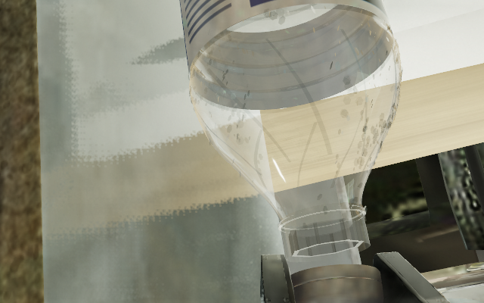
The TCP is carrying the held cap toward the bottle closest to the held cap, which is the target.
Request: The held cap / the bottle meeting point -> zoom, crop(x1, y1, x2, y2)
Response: crop(250, 143, 410, 303)
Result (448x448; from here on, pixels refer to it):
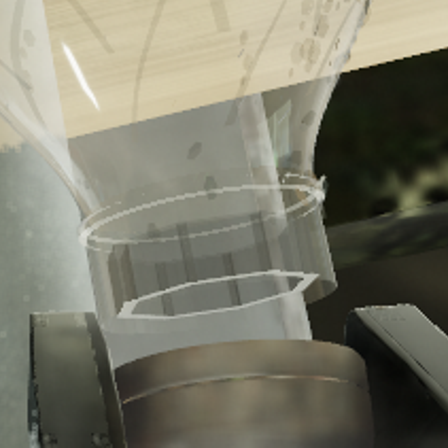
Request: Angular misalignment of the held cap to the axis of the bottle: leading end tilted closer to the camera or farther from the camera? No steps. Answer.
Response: Farther
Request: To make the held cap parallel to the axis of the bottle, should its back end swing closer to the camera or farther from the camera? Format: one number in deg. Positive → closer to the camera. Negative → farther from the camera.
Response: -6
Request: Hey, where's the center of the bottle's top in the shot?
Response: [216, 296]
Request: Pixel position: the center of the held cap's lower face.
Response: [231, 372]
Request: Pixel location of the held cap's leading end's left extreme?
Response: [100, 384]
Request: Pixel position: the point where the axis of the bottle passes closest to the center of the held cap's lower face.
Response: [231, 370]
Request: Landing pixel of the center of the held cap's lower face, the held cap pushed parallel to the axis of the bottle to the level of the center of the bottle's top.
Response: [216, 299]
